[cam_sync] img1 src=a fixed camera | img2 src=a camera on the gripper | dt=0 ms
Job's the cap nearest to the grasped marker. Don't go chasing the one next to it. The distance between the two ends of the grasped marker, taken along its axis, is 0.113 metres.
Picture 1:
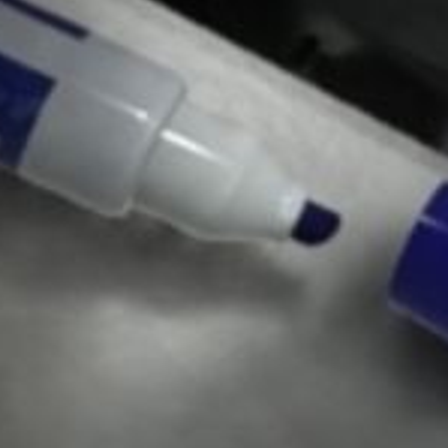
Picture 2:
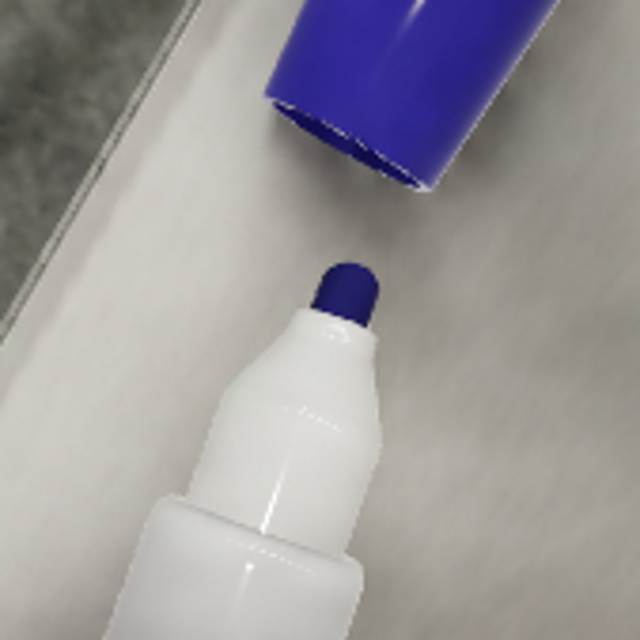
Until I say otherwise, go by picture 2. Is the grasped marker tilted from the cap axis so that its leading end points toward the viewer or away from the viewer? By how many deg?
Away, 13°
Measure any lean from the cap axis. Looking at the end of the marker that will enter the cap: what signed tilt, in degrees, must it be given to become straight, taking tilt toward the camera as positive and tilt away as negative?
13°
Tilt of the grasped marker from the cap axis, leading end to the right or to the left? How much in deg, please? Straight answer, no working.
Left, 9°
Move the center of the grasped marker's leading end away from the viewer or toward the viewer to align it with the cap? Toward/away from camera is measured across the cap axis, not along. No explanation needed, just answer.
Away
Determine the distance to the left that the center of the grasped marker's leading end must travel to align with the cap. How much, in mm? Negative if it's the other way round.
5
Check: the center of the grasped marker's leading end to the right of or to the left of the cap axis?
Right
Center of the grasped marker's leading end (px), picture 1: x=337, y=231
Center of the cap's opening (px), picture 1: x=417, y=241
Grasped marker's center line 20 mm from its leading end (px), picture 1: x=172, y=152
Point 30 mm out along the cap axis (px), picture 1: x=190, y=130
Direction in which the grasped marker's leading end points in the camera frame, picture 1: [0.89, 0.44, 0.10]
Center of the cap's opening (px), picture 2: x=346, y=145
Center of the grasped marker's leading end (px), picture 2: x=358, y=266
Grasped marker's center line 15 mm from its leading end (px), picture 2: x=293, y=446
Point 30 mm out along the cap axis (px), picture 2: x=168, y=465
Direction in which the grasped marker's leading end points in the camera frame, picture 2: [0.34, -0.94, 0.07]
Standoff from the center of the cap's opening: 8 mm
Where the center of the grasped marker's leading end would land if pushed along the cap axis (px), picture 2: x=408, y=177
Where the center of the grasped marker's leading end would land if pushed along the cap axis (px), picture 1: x=399, y=261
